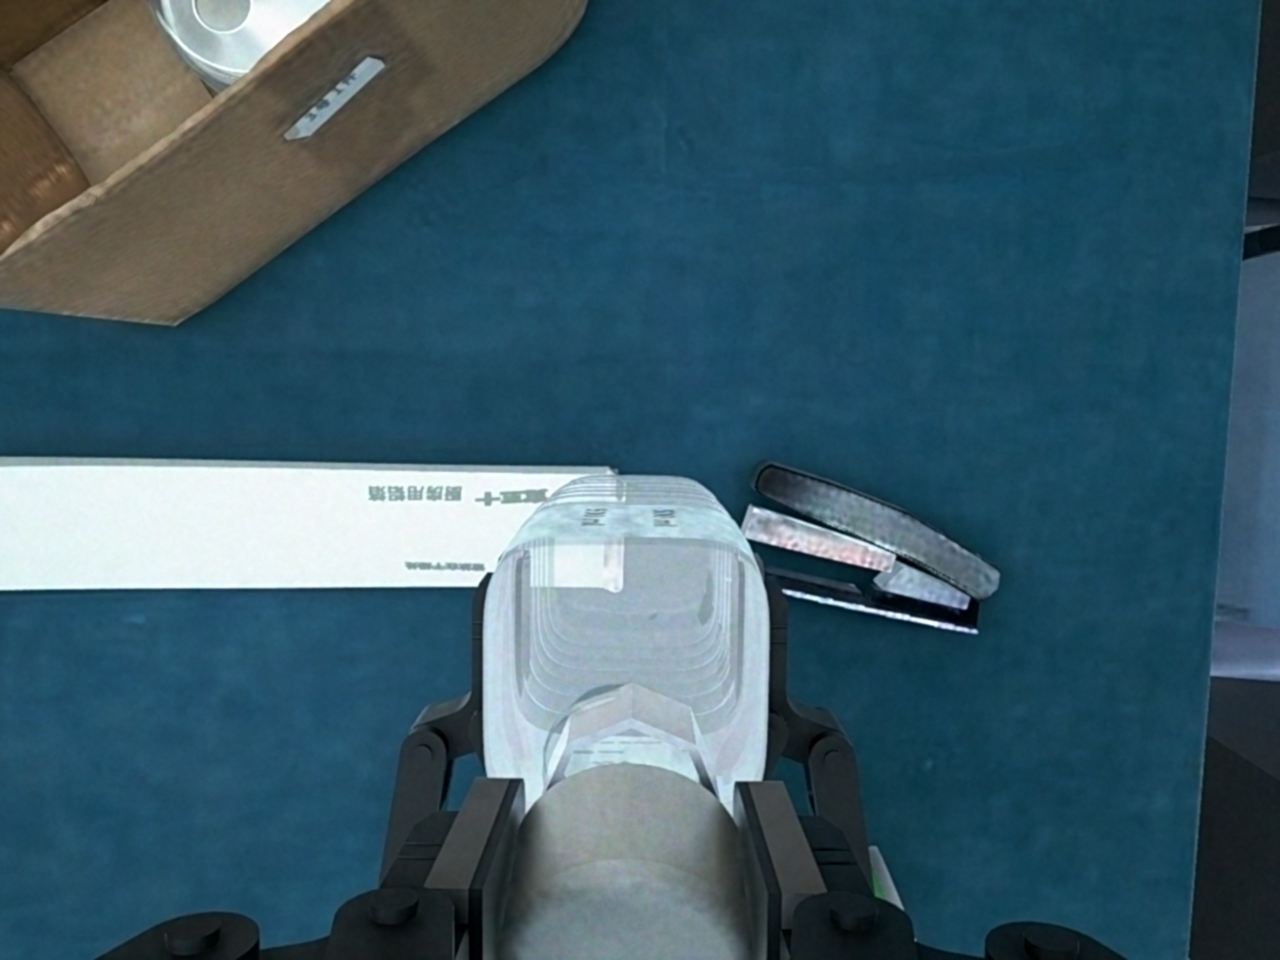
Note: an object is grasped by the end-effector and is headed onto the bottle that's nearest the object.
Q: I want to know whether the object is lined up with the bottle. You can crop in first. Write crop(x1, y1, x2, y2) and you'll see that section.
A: crop(490, 590, 850, 950)
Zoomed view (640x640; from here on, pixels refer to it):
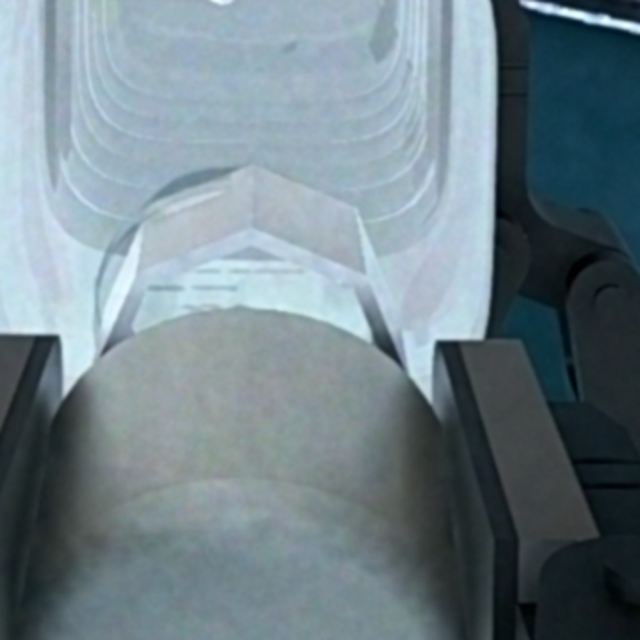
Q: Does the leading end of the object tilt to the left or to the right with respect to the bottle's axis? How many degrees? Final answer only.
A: 0°
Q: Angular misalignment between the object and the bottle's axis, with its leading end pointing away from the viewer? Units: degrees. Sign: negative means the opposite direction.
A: -13
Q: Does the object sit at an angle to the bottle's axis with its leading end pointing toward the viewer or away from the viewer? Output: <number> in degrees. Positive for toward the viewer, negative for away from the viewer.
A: +13
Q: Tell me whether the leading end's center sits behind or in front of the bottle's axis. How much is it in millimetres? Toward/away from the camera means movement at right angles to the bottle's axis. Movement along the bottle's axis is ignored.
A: Behind, 5 mm
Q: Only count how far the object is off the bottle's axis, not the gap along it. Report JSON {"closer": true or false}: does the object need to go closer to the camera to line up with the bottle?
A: {"closer": true}
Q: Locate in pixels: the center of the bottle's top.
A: [249, 386]
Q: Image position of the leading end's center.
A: [246, 481]
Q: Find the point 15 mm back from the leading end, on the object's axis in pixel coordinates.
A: [242, 623]
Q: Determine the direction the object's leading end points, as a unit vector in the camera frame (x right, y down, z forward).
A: [0.01, -0.33, 0.94]
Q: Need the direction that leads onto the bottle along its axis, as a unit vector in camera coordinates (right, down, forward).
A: [0.00, -0.10, 0.99]
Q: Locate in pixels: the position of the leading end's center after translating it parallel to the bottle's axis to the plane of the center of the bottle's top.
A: [247, 444]
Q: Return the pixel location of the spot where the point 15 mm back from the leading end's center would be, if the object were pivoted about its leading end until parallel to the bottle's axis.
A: [243, 580]
